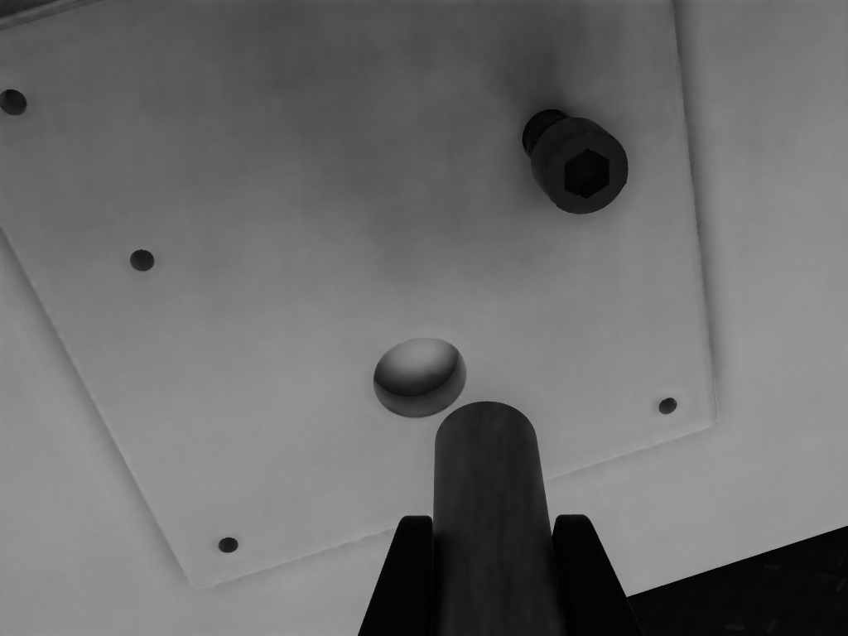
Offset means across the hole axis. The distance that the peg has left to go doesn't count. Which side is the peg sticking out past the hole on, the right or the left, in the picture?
right

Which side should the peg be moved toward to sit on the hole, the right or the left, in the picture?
left

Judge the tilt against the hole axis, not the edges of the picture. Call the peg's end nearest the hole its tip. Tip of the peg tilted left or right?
Right

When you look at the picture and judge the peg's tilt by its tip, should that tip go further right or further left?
The tip should go further left.

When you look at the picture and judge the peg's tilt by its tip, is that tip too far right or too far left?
The tip is too far right.

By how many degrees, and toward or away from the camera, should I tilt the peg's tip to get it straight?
5 degrees, toward the camera.

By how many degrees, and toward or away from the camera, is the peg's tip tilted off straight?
5 degrees, away from the camera.

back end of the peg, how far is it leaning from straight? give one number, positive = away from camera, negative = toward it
-5°

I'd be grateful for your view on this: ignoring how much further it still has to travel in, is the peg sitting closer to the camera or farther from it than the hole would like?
closer

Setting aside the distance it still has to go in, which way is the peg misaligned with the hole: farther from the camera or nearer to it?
Nearer
